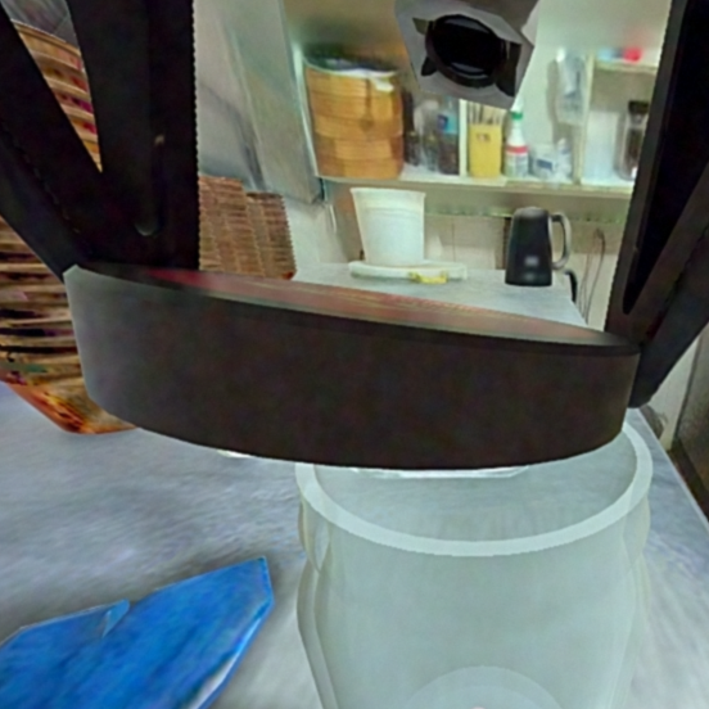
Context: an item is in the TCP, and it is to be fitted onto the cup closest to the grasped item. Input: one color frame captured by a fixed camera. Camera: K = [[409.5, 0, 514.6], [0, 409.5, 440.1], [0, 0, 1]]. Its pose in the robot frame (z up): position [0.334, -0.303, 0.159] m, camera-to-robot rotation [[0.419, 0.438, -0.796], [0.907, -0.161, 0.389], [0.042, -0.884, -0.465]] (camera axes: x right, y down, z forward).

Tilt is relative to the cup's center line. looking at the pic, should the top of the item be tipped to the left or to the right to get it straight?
left

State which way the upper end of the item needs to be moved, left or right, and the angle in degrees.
Left, 7.5 degrees

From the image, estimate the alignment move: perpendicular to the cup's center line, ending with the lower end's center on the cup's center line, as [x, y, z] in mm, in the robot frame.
[3.4, 12.5, 0.0]

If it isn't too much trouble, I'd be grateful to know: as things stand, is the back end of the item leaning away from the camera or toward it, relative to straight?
Away

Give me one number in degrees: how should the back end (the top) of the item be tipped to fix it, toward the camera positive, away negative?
+7.4°

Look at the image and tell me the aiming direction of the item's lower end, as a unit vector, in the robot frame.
[0.09, -0.16, -0.98]
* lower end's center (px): x=401, y=378
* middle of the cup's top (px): x=480, y=437
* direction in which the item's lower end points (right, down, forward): [-0.15, 0.93, 0.32]
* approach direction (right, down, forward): [-0.04, 0.88, 0.46]
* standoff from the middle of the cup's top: 11.3 mm
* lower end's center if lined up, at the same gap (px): x=480, y=377
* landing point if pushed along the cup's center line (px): x=406, y=440
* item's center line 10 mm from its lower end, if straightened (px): x=395, y=315
